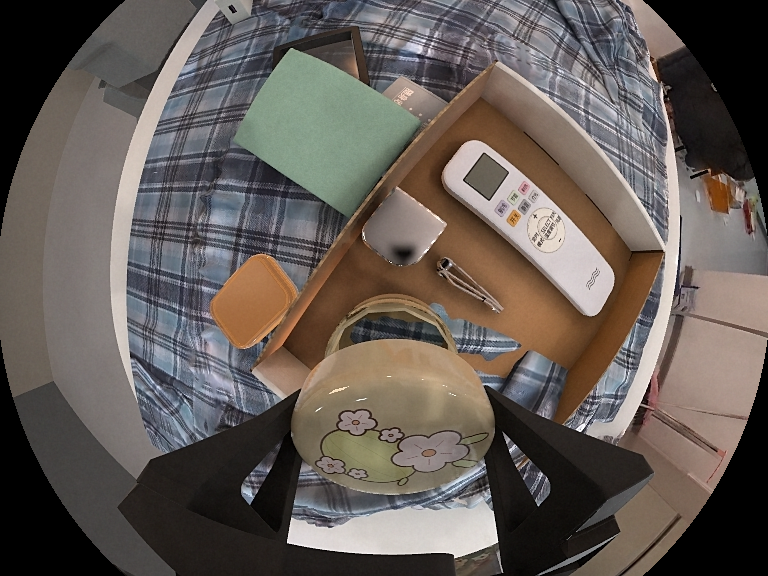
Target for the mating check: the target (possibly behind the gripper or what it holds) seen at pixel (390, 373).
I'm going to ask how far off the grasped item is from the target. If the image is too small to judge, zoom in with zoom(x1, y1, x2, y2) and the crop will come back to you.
zoom(210, 250, 520, 560)
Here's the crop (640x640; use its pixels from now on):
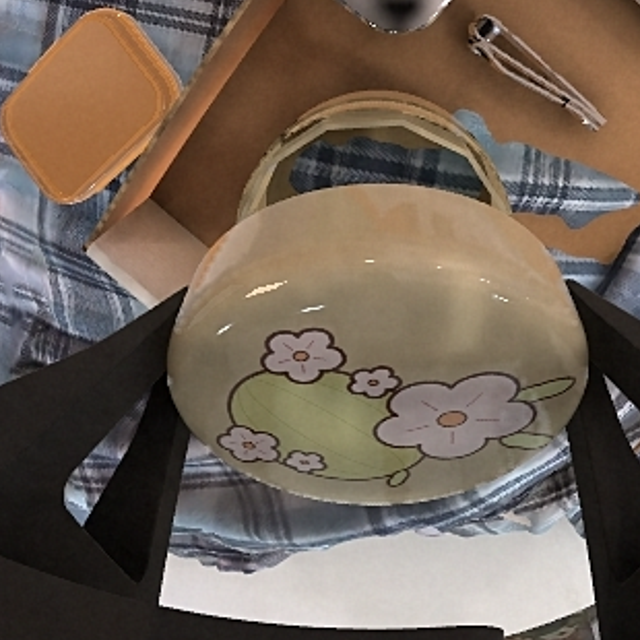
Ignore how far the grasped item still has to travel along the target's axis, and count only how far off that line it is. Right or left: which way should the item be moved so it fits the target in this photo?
left
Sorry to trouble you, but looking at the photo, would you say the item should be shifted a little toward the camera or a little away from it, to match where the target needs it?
toward
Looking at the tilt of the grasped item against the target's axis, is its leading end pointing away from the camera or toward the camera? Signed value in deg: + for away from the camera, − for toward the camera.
-14.7
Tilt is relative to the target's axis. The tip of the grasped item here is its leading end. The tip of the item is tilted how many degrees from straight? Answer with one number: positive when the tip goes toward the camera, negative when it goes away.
+14.7°
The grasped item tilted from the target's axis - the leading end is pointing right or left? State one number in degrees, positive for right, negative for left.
-2.4
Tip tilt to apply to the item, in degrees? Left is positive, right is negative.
-2.4°
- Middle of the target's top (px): [373, 255]
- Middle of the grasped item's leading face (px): [377, 345]
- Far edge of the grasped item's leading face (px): [368, 443]
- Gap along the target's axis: 32 mm
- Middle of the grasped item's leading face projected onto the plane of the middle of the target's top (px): [380, 275]
